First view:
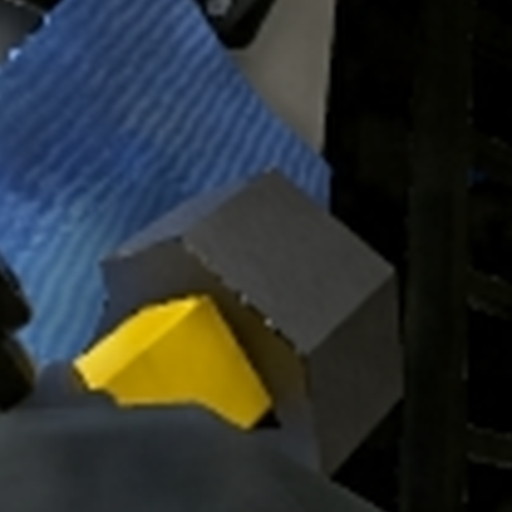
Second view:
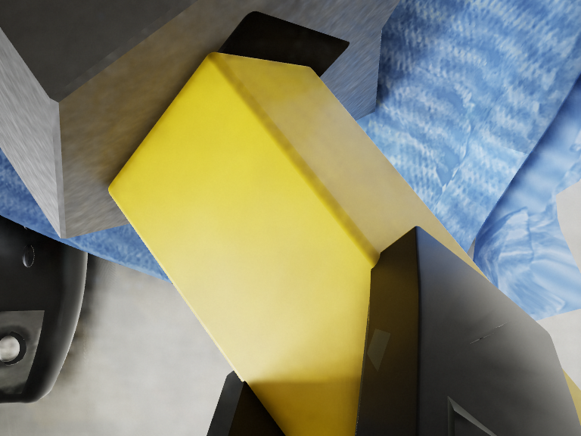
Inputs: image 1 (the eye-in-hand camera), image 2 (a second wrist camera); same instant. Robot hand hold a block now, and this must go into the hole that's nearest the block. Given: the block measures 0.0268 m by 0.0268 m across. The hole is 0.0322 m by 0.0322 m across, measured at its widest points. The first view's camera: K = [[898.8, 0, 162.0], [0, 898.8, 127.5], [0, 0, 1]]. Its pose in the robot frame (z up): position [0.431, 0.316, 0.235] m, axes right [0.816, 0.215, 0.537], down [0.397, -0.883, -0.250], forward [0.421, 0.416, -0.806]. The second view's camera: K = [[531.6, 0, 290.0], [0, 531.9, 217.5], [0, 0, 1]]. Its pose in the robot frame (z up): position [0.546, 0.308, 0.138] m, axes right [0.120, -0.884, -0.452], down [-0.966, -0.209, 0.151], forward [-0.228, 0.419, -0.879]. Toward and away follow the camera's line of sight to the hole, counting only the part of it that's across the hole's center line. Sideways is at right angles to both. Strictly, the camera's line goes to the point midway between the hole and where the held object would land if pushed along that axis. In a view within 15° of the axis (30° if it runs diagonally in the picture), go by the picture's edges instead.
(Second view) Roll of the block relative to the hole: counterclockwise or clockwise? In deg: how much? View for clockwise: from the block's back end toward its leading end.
counterclockwise, 1°
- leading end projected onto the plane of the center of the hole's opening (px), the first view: (206, 353)
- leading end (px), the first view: (206, 353)
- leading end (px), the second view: (212, 122)
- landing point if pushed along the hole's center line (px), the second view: (212, 122)
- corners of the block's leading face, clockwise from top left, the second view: (208, 46), (310, 63), (215, 170), (102, 189)
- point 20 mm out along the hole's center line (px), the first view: (137, 422)
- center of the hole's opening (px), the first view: (201, 367)
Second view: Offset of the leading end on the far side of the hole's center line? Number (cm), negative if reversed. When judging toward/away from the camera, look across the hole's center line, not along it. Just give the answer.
-0.3
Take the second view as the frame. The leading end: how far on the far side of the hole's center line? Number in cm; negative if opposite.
-0.3
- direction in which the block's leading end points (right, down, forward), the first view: [0.69, -0.43, 0.59]
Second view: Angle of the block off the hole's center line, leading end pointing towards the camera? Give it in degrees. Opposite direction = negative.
0
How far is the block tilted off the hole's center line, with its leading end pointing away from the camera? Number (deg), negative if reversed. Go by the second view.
0
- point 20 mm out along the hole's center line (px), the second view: (319, 207)
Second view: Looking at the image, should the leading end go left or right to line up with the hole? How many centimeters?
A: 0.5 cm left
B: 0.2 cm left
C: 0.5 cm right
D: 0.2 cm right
C
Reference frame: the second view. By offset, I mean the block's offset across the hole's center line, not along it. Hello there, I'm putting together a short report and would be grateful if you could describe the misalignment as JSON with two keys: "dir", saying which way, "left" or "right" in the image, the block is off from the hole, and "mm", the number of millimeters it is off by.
{"dir": "left", "mm": 5}
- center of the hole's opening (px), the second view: (242, 107)
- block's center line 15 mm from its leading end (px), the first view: (158, 395)
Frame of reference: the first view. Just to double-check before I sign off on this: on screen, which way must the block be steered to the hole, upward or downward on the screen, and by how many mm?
Downward, 2 mm
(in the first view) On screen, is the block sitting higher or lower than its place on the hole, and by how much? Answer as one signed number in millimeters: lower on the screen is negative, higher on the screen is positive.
+2 mm
